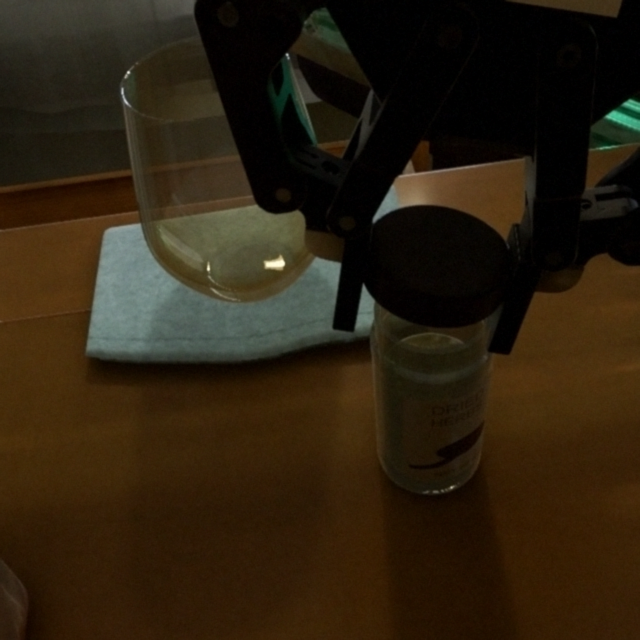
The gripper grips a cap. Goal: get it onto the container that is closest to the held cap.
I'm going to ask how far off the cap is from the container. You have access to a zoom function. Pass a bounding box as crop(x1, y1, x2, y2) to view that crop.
crop(340, 190, 560, 410)
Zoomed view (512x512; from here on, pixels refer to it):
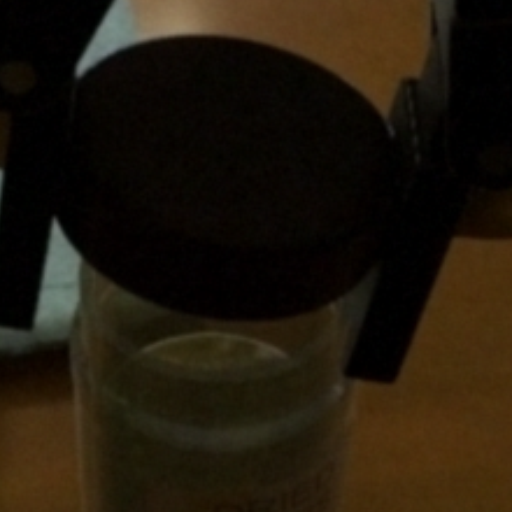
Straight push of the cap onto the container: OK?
Not yet. Tilt the cap's top 9.6° left and 3.7° toward the camera, pivoting on its leading end. Then push it straight on.
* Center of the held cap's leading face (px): [213, 204]
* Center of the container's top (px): [217, 274]
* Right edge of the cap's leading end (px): [379, 229]
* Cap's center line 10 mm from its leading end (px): [228, 146]
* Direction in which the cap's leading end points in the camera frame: [-0.08, 0.70, 0.71]
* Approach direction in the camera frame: [0.10, 0.67, 0.73]
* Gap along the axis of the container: 0.0136 m
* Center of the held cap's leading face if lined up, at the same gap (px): [219, 204]
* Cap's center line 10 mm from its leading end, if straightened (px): [215, 148]
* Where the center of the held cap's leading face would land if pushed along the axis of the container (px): [211, 274]
